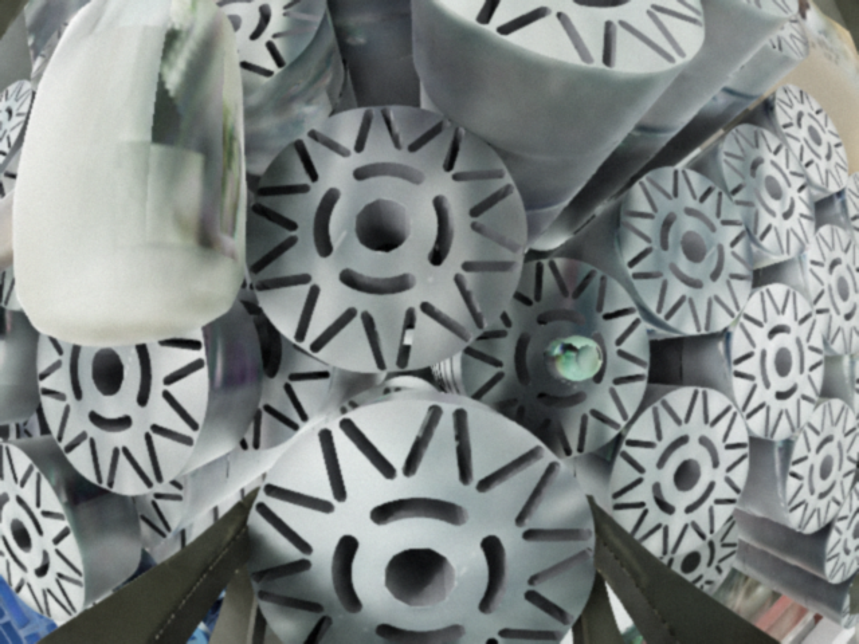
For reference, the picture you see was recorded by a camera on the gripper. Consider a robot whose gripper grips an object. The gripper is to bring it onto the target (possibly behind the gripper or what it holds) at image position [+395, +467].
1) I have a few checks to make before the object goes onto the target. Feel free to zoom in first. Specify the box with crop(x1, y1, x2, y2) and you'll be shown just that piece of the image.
crop(240, 294, 590, 644)
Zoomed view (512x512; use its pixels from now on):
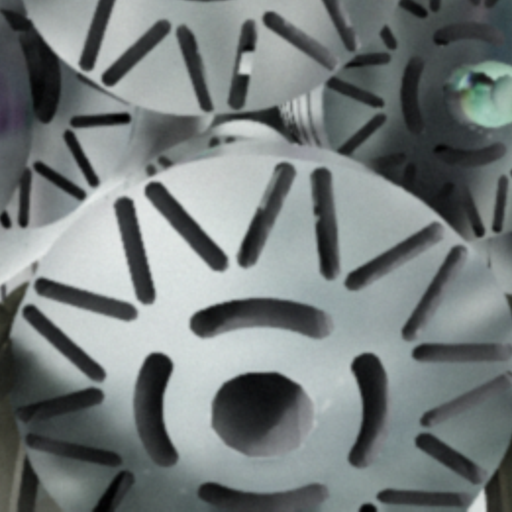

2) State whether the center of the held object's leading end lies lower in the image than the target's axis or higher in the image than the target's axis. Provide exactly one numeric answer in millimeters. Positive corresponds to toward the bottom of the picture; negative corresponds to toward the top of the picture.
-3

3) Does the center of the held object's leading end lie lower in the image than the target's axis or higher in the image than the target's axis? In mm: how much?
higher, 3 mm

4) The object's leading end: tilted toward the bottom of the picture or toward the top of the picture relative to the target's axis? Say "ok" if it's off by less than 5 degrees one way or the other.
ok

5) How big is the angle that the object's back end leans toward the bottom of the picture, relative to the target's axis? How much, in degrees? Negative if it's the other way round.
-1

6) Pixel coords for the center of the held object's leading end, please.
[266, 322]

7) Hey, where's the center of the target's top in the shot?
[227, 254]

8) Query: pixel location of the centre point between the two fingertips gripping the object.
[265, 323]

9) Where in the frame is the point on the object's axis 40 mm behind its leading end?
[262, 414]

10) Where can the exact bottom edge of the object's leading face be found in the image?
[267, 473]

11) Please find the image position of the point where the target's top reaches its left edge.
[108, 249]

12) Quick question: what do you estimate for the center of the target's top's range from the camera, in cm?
19.2 cm

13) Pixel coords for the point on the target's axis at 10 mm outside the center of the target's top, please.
[225, 262]

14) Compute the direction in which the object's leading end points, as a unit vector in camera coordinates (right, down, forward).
[0.00, 0.11, 0.99]

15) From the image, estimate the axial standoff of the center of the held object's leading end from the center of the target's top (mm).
66 mm

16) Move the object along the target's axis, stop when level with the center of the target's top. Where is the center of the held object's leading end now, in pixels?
[266, 245]

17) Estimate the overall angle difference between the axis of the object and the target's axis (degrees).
1 degree

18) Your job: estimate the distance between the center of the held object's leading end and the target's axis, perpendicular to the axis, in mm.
12 mm
